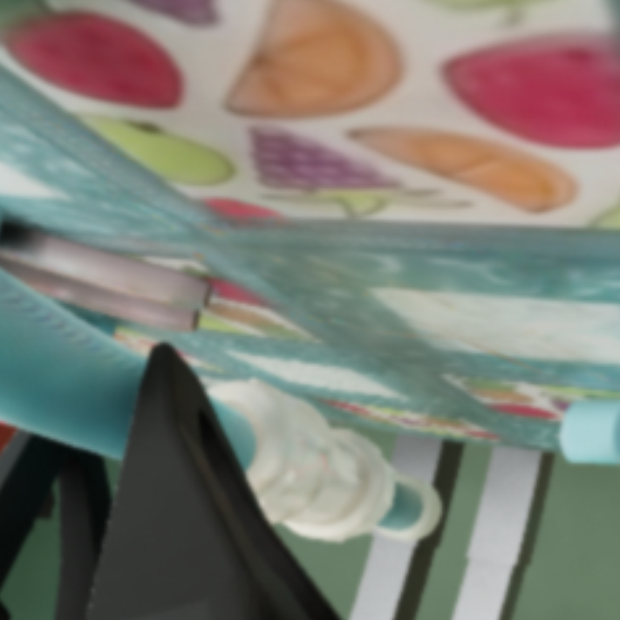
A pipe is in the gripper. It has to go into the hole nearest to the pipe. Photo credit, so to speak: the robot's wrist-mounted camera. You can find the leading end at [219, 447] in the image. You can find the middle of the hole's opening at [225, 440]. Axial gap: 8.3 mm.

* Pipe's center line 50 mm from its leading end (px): [126, 405]

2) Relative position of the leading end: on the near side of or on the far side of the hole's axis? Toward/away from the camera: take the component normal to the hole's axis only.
Near side
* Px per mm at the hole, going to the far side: 3.2

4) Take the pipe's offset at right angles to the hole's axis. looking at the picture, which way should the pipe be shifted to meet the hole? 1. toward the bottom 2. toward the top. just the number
2
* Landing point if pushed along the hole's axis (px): [233, 453]
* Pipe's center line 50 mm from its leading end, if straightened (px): [102, 395]

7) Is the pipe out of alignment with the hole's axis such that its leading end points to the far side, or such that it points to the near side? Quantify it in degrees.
Far side, 7°
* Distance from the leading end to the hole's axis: 4.8 mm
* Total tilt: 7°
